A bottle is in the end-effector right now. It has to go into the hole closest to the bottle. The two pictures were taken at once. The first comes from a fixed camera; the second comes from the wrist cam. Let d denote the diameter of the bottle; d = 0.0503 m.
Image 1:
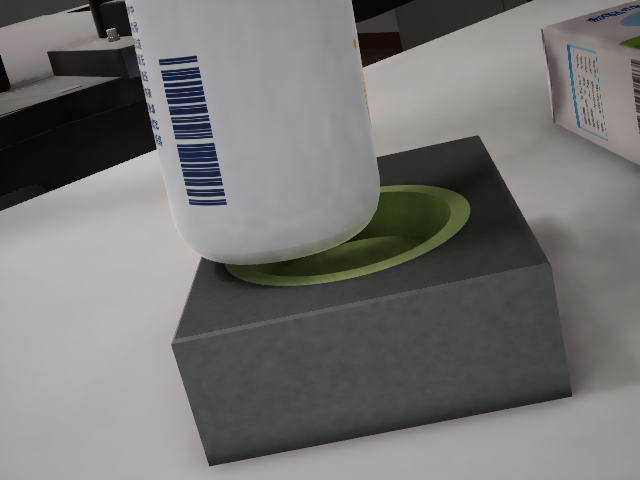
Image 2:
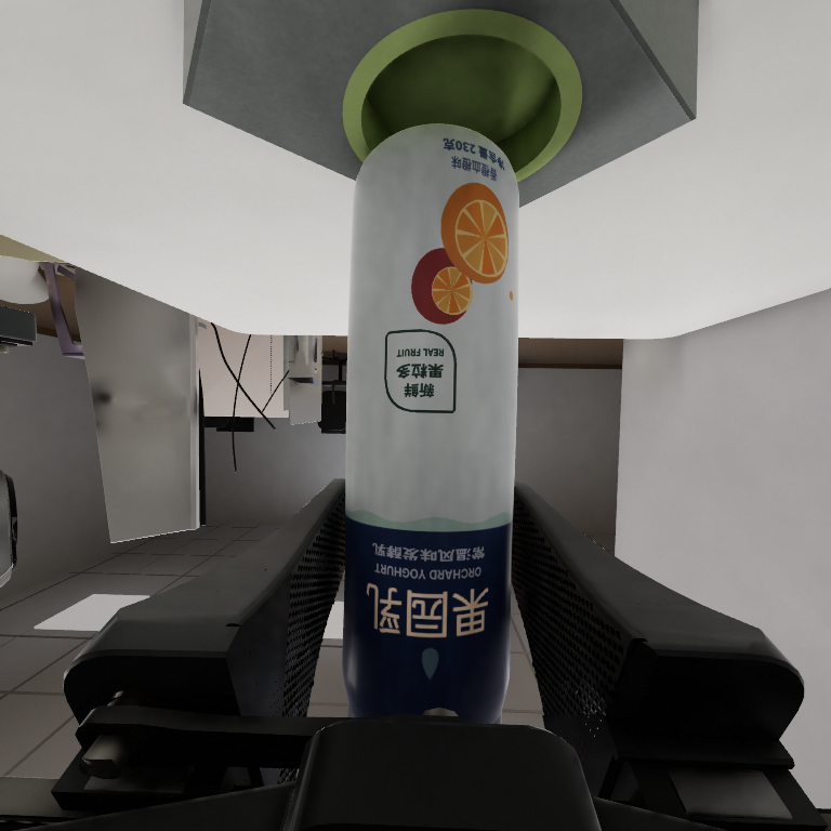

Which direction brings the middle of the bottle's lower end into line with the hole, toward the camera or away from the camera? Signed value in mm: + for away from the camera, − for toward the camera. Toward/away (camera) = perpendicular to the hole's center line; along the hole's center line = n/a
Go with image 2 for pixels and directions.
-14.2

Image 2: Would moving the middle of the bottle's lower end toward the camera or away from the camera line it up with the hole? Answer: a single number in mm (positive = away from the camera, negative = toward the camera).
-14.2

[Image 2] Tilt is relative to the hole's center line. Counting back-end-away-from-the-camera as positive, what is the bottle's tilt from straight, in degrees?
-5 degrees

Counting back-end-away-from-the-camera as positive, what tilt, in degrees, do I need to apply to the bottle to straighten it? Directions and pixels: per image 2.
5 degrees
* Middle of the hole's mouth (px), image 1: x=345, y=230
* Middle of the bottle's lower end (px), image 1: x=283, y=236
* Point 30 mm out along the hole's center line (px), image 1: x=318, y=114
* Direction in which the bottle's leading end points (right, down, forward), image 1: [0.17, 0.94, 0.29]
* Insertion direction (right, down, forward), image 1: [0.23, 0.91, 0.34]
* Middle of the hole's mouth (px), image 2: x=458, y=131
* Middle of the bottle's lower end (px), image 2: x=435, y=177
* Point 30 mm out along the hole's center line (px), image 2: x=456, y=242
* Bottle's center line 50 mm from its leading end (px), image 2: x=432, y=335
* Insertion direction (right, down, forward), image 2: [0.02, -1.00, -0.01]
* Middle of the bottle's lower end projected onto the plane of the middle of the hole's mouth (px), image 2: x=435, y=166
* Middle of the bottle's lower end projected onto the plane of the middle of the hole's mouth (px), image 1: x=287, y=249

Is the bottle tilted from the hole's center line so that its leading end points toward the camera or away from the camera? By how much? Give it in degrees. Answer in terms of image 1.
Toward, 3°

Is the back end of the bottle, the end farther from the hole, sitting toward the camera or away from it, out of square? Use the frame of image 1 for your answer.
Away from it
